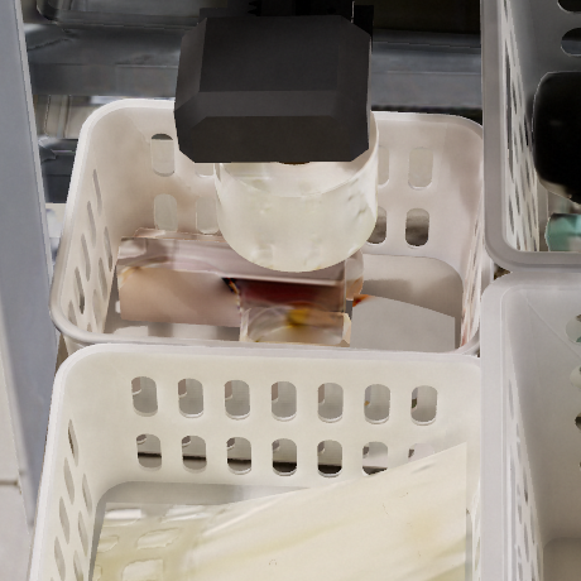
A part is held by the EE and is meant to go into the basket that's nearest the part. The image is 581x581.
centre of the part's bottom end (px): [296, 210]
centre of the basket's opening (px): [277, 223]
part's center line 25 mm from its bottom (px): [295, 165]
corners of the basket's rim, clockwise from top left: [95, 101], [489, 122], [478, 357], [52, 329]
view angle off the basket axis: 41°
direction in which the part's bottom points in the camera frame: [0.06, 0.61, 0.79]
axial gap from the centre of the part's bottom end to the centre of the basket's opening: 3.8 mm
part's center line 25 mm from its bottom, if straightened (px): [296, 164]
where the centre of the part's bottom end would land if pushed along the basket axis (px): [296, 217]

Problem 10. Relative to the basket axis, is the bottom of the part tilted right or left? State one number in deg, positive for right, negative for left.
+1

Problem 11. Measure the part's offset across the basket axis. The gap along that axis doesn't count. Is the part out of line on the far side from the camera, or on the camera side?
On the far side from the camera, 3.1 mm.

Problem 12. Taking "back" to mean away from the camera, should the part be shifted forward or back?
forward
